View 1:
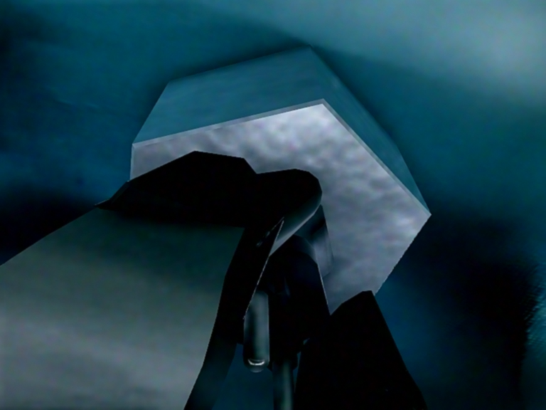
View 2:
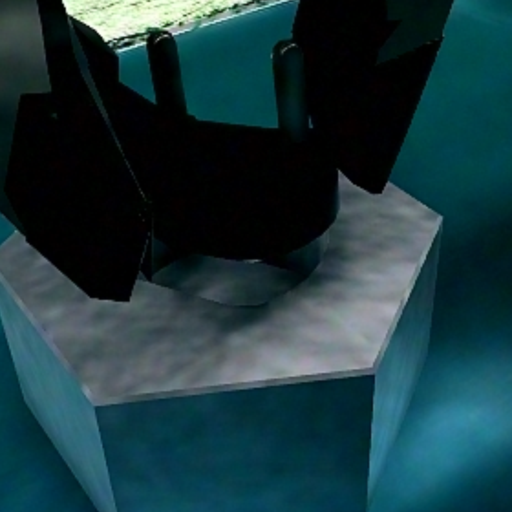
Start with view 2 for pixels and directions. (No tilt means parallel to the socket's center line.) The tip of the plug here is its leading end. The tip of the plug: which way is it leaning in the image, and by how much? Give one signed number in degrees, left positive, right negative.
-4°

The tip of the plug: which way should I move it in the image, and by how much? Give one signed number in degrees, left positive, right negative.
4°

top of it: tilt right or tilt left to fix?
right

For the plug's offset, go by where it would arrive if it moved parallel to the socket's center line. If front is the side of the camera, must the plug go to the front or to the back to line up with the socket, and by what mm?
To the back, 3.0 mm.

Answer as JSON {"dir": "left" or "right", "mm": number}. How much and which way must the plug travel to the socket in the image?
{"dir": "left", "mm": 3.7}

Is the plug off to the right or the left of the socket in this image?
The right

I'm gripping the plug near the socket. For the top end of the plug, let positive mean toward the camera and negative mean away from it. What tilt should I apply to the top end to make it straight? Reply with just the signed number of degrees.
6

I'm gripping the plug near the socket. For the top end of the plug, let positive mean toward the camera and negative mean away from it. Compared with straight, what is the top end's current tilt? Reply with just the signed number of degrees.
-6
